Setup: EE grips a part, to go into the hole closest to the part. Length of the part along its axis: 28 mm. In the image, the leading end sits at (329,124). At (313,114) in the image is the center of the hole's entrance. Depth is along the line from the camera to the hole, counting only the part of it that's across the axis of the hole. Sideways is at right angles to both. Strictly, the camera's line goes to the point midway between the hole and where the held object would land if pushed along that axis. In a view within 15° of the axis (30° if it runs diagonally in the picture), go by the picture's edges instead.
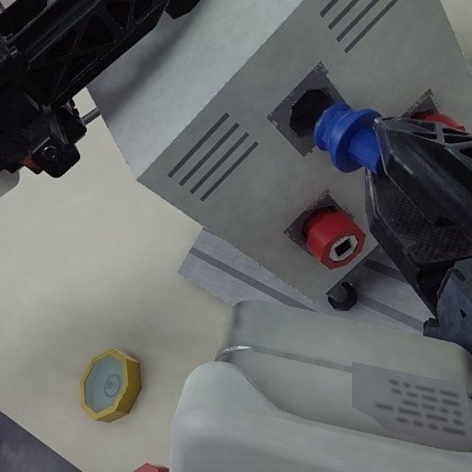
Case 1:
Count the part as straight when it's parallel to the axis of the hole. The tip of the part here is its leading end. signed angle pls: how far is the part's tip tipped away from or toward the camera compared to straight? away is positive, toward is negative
-9°

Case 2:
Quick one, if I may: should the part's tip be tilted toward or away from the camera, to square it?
Away

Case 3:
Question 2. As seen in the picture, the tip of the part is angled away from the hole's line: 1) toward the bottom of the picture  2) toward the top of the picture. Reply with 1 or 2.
1
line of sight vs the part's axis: 53°
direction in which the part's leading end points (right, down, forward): [-0.58, -0.54, 0.61]
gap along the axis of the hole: 10.7 mm
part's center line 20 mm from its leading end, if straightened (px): (361,150)
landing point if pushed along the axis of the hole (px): (313,112)
